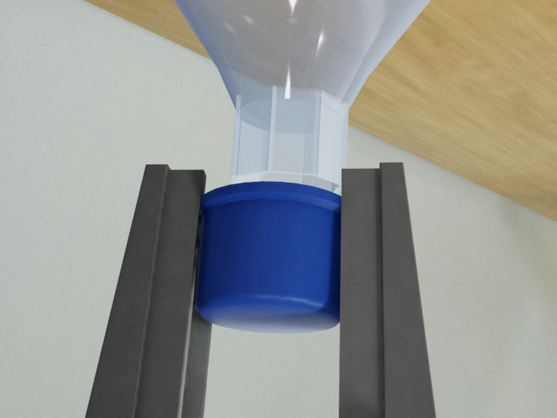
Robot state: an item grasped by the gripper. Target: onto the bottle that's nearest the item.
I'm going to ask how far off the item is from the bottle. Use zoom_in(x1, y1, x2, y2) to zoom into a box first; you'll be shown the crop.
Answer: zoom_in(120, 90, 390, 360)
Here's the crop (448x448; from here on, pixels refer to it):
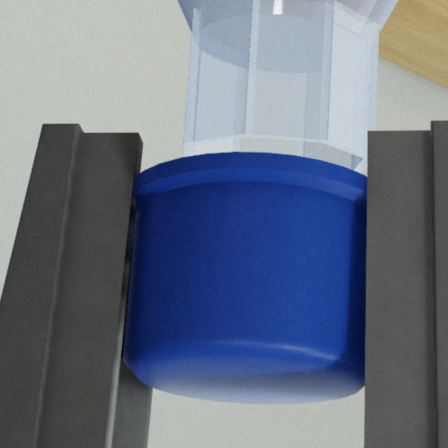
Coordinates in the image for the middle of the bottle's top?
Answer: x=274, y=159
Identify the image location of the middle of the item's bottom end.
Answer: x=258, y=204
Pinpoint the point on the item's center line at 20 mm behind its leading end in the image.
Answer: x=251, y=358
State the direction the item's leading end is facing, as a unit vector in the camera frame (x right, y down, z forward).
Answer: [0.04, -0.93, 0.36]
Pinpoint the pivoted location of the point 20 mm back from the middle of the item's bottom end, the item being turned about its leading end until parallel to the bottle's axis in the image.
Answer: x=248, y=362
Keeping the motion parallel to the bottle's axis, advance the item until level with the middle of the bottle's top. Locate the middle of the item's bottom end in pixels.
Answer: x=262, y=137
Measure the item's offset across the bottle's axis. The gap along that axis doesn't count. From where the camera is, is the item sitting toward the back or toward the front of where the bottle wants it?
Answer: front
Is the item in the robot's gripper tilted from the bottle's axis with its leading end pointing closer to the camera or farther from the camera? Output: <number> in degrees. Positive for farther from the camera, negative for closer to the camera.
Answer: +9.6
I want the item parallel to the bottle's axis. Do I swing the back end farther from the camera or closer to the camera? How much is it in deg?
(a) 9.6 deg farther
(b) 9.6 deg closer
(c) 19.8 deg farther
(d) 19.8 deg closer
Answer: a
